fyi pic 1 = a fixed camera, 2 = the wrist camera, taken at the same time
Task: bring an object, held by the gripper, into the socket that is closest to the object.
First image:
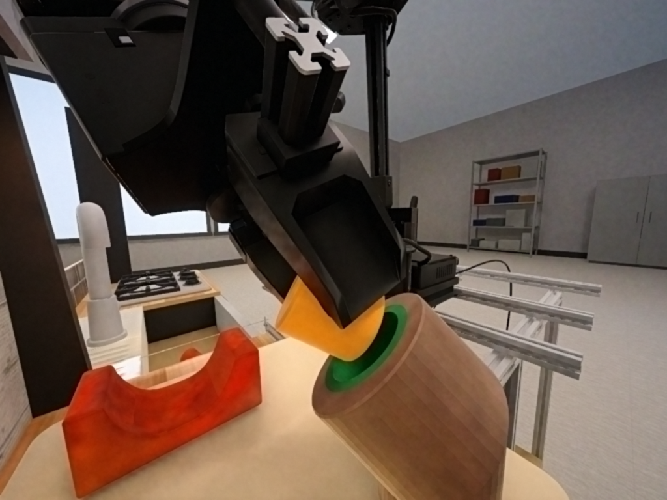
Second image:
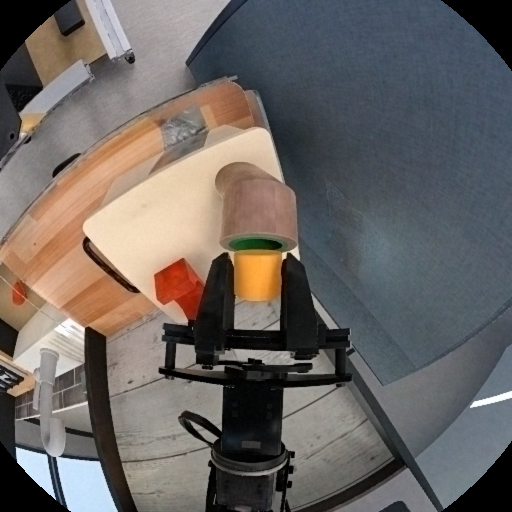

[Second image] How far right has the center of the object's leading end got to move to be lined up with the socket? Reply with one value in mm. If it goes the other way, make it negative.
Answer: 0.3
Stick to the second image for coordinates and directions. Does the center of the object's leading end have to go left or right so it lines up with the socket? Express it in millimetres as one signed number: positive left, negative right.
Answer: -0.3
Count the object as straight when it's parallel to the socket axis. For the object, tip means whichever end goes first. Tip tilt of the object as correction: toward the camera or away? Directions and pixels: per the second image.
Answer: As correction, the tip should be tilted 21° away from the camera.
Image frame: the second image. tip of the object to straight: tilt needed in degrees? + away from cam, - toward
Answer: +21°
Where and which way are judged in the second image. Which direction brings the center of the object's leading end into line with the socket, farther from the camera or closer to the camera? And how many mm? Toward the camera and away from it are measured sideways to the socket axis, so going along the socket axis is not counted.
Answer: farther, 4.8 mm
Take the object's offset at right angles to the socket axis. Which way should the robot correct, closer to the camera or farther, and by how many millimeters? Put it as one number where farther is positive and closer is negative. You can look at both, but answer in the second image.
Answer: +4.8 mm
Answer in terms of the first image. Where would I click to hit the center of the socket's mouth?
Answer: (363, 344)
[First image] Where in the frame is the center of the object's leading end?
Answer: (362, 321)
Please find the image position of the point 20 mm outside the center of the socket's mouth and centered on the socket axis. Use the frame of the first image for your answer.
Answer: (320, 298)
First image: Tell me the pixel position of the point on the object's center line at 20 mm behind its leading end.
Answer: (307, 295)
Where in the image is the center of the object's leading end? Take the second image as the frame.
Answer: (257, 251)
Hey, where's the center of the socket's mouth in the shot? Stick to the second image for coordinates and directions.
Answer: (258, 245)
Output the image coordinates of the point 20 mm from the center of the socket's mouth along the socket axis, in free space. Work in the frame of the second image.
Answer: (257, 279)
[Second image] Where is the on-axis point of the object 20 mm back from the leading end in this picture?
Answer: (257, 285)
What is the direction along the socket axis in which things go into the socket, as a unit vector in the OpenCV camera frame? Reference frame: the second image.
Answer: [0.02, -0.97, 0.22]
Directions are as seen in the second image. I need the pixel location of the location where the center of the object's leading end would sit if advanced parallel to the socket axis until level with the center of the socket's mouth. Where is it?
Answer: (258, 243)
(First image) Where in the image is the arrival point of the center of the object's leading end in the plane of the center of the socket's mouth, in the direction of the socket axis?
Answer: (372, 332)
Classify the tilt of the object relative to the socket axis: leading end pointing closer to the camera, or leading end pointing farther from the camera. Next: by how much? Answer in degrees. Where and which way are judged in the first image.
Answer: farther, 7°
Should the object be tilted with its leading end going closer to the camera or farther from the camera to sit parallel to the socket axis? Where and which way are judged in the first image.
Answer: closer
